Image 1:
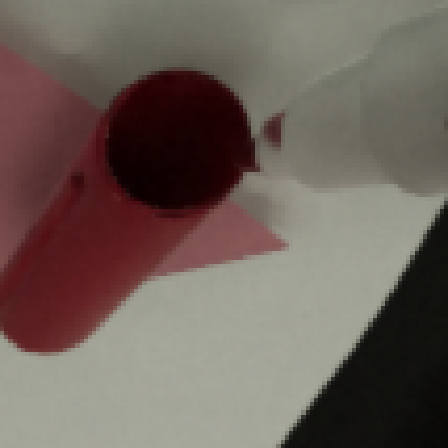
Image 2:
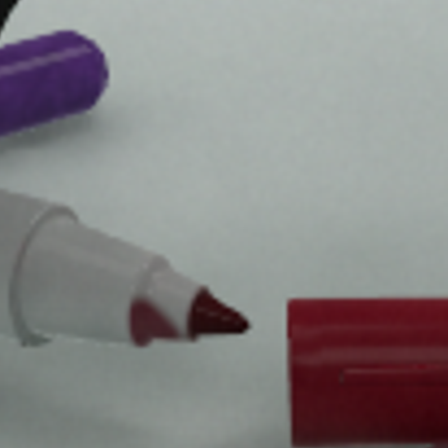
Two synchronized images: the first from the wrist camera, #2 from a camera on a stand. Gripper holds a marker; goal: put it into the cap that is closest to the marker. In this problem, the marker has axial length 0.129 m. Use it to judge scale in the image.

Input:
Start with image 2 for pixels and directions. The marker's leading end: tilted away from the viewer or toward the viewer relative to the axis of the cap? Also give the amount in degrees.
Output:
Toward, 19°
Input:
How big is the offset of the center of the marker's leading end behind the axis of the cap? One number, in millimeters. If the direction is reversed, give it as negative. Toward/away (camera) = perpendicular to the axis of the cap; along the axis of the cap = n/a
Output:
3.2
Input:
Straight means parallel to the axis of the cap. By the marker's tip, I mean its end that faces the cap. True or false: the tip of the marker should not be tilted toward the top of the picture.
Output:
False
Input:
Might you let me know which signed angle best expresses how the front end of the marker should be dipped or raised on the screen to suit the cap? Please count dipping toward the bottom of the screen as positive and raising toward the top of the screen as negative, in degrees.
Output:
-15°
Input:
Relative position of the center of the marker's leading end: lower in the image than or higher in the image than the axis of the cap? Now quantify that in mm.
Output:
Higher, 5.0 mm
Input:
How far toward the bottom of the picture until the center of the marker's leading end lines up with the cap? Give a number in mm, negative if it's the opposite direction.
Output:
5.0
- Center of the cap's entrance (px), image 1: (177, 140)
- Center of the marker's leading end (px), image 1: (234, 161)
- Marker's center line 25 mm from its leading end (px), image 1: (420, 105)
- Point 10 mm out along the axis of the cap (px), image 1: (211, 98)
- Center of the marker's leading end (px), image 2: (251, 327)
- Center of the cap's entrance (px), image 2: (289, 374)
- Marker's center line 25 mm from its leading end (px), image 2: (50, 275)
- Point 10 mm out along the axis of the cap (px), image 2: (193, 376)
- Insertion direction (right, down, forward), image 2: [1.00, -0.02, -0.06]
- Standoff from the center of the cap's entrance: 3.9 mm
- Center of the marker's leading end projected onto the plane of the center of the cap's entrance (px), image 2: (288, 326)
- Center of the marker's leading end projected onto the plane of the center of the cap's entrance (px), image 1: (220, 177)
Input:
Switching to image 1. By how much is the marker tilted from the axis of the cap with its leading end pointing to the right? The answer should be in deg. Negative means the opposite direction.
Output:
-24
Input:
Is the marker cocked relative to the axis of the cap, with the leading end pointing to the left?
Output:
Yes
